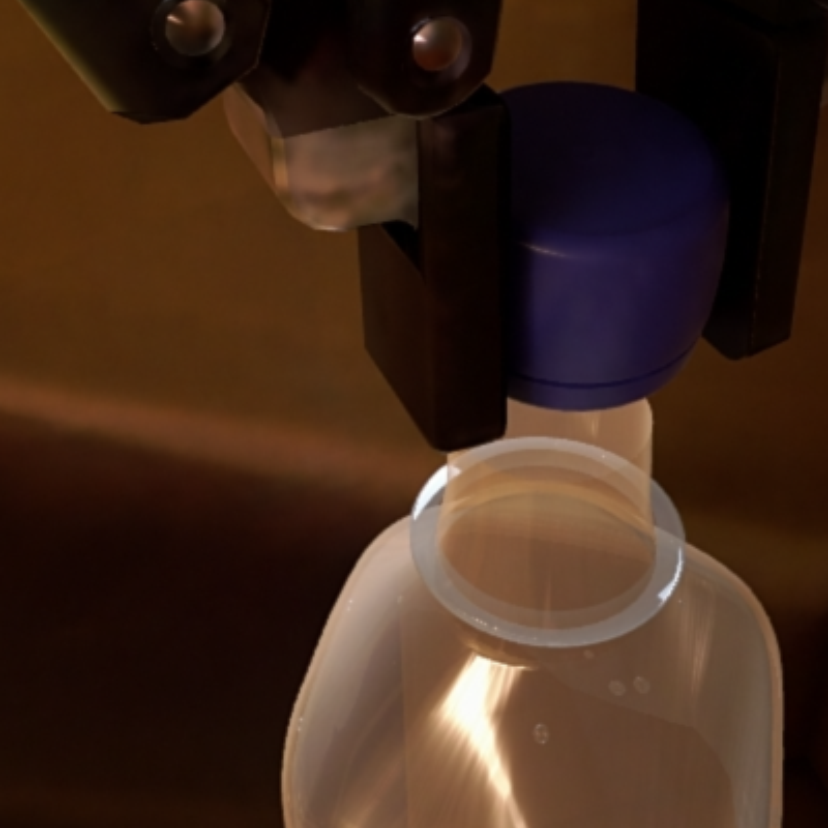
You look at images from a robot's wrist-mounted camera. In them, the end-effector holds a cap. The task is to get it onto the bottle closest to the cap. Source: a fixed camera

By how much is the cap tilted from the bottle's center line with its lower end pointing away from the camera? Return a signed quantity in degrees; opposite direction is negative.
8.7
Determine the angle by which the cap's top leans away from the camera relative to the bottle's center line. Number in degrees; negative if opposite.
-8.7
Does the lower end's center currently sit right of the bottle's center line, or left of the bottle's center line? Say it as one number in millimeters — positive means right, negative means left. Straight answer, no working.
1
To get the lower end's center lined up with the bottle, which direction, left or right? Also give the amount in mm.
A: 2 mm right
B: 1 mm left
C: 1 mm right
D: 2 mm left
B
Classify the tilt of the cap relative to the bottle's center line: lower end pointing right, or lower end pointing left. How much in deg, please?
3.9° left
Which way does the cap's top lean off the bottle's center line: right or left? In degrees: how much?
3.9° right
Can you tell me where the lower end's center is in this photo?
[560, 313]
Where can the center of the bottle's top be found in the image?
[550, 411]
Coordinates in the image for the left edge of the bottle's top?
[449, 404]
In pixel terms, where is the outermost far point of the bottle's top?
[552, 350]
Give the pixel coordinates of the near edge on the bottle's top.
[547, 482]
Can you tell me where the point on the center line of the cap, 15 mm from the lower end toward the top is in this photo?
[574, 206]
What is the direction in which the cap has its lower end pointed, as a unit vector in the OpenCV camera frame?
[-0.01, 0.79, 0.61]
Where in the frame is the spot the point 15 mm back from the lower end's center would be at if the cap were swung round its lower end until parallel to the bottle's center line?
[565, 193]
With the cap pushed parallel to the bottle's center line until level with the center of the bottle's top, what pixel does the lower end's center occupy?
[556, 413]
